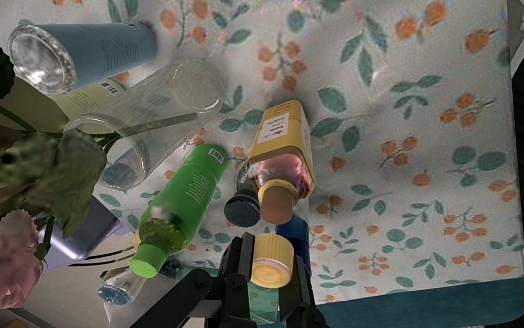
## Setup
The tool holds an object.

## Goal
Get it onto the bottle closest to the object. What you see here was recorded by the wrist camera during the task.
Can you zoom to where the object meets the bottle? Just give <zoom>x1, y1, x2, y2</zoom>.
<zoom>190, 170, 320, 300</zoom>
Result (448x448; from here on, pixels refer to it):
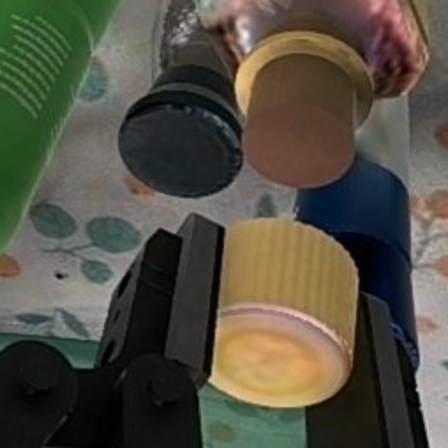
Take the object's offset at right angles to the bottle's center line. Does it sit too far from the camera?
Yes.
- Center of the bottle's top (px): [297, 147]
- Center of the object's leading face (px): [280, 271]
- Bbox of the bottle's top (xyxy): [240, 102, 354, 188]
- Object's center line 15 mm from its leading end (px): [270, 338]
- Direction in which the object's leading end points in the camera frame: [0.16, -0.53, 0.83]
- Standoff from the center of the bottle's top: 31.7 mm
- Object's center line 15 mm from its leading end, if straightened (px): [271, 338]
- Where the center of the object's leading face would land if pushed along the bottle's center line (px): [294, 157]
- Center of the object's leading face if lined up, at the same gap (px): [283, 260]
